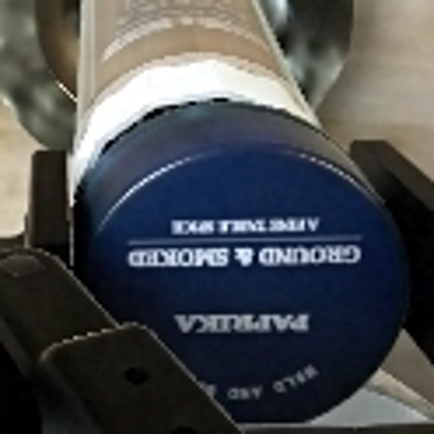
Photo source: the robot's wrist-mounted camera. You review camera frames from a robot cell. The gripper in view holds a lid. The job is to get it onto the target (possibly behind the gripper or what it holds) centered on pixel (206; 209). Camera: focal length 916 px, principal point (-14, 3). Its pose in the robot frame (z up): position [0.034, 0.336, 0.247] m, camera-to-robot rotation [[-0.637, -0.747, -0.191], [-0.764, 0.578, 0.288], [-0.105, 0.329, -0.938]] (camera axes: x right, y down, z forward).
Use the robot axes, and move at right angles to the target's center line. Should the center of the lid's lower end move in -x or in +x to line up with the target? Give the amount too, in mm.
3 mm +x

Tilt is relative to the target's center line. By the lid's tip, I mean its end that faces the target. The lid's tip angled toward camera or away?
away

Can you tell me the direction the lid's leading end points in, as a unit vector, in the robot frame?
[-0.02, 0.10, -0.99]

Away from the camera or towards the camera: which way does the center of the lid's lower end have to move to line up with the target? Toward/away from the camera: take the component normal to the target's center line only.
towards

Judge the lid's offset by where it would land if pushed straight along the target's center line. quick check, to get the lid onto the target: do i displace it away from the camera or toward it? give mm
toward the camera, 3 mm

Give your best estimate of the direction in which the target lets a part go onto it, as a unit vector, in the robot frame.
[0.00, 0.00, -1.00]

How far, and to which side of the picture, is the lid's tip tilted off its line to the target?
5° to the left

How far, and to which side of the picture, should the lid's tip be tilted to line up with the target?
5° to the right

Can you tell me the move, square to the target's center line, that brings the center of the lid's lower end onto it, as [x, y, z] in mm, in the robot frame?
[3.5, -0.6, 0.0]

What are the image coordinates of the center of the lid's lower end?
(219, 245)

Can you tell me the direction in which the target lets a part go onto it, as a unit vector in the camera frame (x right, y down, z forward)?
[0.10, -0.33, 0.94]

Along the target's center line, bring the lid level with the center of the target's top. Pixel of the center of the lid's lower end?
(215, 225)
